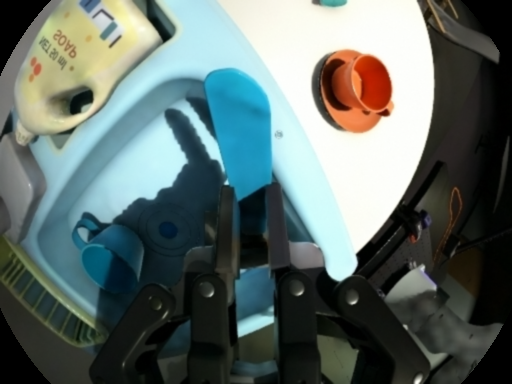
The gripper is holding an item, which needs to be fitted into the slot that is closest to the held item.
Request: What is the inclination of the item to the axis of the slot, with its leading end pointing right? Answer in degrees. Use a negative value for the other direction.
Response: +9
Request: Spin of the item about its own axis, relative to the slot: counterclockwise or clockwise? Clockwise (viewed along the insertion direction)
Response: clockwise
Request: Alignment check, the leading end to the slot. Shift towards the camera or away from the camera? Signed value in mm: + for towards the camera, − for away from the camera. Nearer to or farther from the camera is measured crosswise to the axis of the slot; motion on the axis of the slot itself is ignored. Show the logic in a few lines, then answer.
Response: Leading end at (254, 233), slot at (254, 245)
Gap along the axis ≈ 2.4 mm
Pushed straight in, it lands at (254, 234)
Its miss has a component of 9.7 px away from the camera
Scale that way ≈ 1.33 px/mm
Offset = 9.7 / 1.33 = 7.3 mm
So: +7.3
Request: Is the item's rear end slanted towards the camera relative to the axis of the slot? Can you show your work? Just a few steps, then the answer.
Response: Leading end at (254, 233)
50 mm back along its center line: (248, 191)
If it were straight, that would be at (270, 183)
The difference has a component of 12.6 px towards the camera
At about 1.65 px/mm, that's 12.6 / 1.65 = 7.6 mm
Its rear end leans asin(7.6 / 50) = 9° that way, so its leading end points away from the camera
So: yes
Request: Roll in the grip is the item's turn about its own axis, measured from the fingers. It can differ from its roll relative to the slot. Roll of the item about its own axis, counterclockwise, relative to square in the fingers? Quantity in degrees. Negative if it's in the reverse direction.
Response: +1
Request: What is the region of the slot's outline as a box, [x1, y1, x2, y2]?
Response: [241, 241, 267, 249]
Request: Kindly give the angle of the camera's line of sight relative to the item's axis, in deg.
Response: 22°
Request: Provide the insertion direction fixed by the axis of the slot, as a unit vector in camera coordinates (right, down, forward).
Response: [-0.15, 0.63, 0.76]
